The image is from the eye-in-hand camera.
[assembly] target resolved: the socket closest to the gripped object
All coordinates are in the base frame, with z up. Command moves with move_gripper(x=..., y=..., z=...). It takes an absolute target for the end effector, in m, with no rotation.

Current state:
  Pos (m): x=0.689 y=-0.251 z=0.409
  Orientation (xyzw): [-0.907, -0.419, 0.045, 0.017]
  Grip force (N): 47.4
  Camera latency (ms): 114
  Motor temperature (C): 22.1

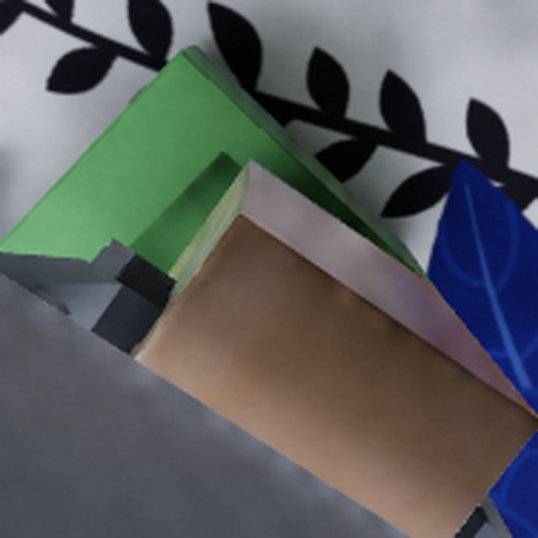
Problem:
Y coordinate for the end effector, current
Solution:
-0.251 m
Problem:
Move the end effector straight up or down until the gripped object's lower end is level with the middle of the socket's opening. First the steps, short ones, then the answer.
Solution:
Now at x=0.689 y=-0.251 z=0.409
Move by x=0.000 y=0.000 z=-0.014
x: 0.689 + 0.000 = 0.689
y: -0.251 + 0.000 = -0.251
z: 0.409 - 0.014 = 0.395
Final answer: move_gripper(x=0.689, y=-0.251, z=0.395)
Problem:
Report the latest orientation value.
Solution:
[-0.907, -0.419, 0.045, 0.017]
